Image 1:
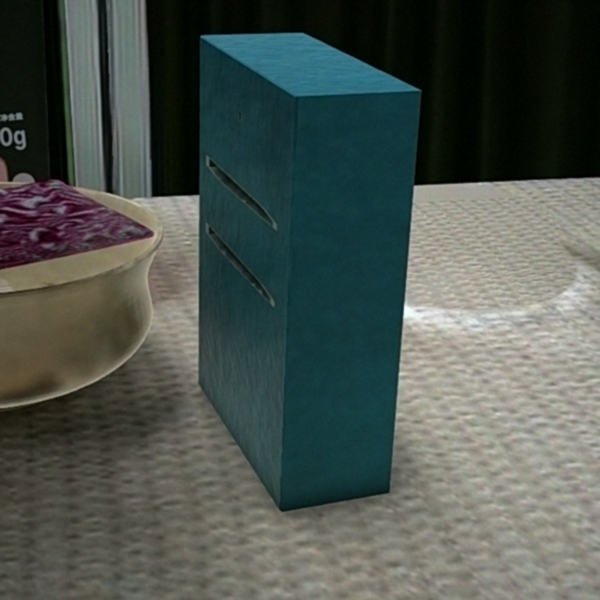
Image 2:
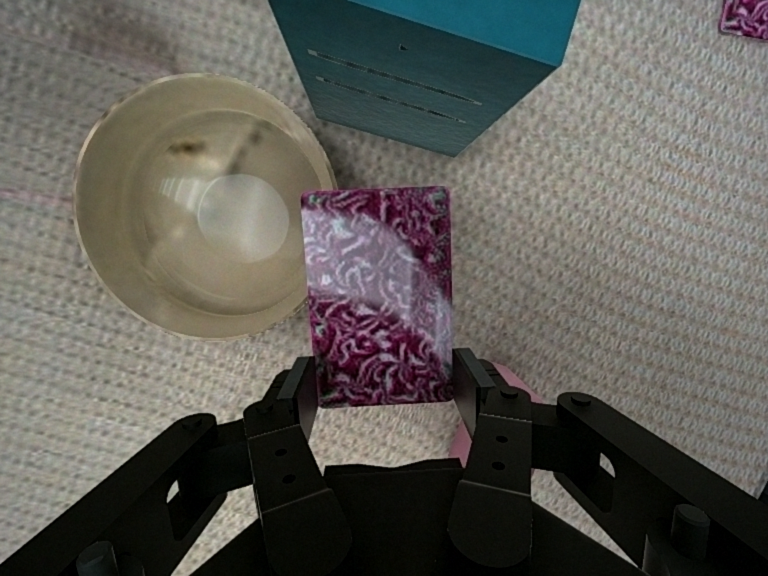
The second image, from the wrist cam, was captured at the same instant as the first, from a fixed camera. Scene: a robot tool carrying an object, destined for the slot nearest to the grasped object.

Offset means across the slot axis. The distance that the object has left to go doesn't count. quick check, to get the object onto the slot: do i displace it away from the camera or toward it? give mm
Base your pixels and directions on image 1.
away from the camera, 2.2 mm
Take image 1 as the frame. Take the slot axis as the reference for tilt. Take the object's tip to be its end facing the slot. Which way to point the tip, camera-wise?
Toward the camera.
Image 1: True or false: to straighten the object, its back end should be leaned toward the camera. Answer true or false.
false
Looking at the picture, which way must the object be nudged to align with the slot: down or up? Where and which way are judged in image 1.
Up
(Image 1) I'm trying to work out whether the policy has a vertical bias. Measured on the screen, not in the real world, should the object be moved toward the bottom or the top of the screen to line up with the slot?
Top
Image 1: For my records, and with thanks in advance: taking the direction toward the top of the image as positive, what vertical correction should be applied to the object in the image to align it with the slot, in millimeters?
+1.0 mm
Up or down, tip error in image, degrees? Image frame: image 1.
Up 5°
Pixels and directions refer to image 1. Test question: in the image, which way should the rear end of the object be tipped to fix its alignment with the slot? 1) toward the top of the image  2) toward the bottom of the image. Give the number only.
1
